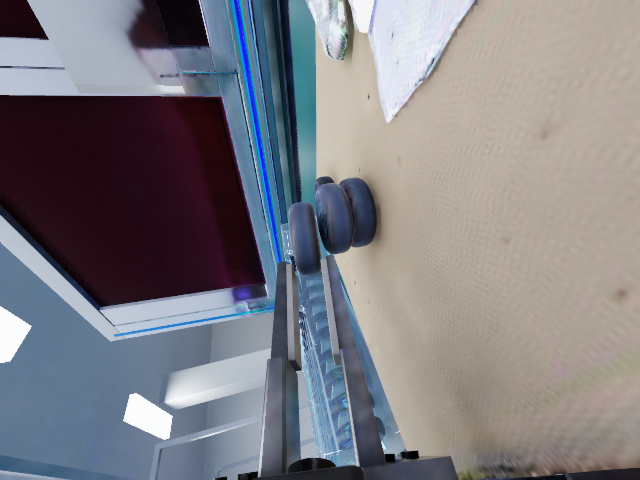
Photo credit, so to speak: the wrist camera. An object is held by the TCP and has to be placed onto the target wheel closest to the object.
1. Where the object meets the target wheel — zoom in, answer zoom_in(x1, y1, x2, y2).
zoom_in(220, 150, 410, 340)
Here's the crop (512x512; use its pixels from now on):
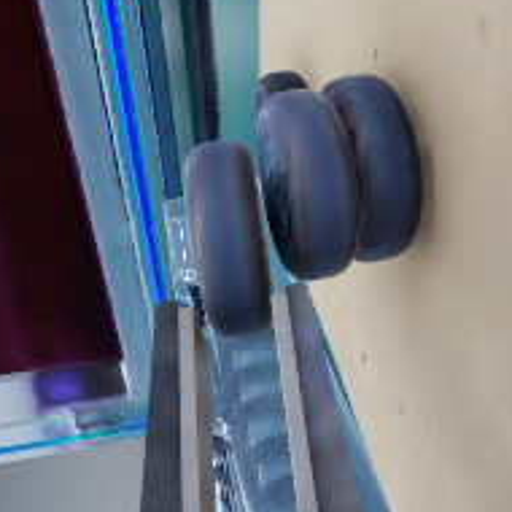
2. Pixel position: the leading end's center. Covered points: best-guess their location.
(264, 234)
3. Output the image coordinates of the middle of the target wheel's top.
(273, 190)
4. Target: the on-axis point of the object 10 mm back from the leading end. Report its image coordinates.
(220, 240)
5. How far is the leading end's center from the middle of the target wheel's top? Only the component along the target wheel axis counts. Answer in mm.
4.4 mm
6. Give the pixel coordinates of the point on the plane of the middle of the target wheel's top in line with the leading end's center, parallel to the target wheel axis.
(283, 231)
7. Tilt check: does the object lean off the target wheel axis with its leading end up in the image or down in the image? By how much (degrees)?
1 deg down
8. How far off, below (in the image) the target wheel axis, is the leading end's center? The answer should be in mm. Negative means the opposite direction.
9.3
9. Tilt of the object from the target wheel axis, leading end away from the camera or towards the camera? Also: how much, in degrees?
10 deg towards
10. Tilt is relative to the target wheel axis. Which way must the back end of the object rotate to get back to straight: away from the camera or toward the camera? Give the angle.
Toward the camera, 10°
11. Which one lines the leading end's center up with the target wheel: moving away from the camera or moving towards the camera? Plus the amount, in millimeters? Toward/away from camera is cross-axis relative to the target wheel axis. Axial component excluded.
Can't tell exactly from this view: probably between 2.0 mm away and 15.0 mm away. I'd look again from closer, or from another side.
